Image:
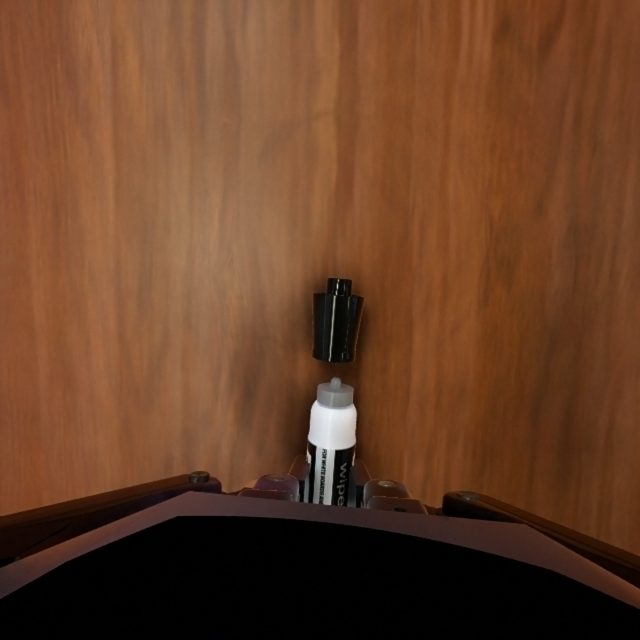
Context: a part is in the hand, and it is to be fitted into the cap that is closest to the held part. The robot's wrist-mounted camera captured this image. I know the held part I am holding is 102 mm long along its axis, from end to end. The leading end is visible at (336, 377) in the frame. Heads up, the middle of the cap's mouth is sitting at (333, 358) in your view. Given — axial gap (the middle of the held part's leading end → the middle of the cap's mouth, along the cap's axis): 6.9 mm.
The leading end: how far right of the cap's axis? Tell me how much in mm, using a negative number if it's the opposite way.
1.8
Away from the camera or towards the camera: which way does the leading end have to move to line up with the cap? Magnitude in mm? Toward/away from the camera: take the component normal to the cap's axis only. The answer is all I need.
Away, 0.3 mm
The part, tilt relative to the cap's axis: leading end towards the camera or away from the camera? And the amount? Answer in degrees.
0°
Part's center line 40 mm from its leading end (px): (328, 482)
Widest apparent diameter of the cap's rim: 39 px
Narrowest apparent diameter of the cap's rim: 8 px
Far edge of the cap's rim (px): (333, 354)
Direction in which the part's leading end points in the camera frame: [0.07, -0.99, -0.10]
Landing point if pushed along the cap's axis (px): (338, 358)
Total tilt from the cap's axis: 1°
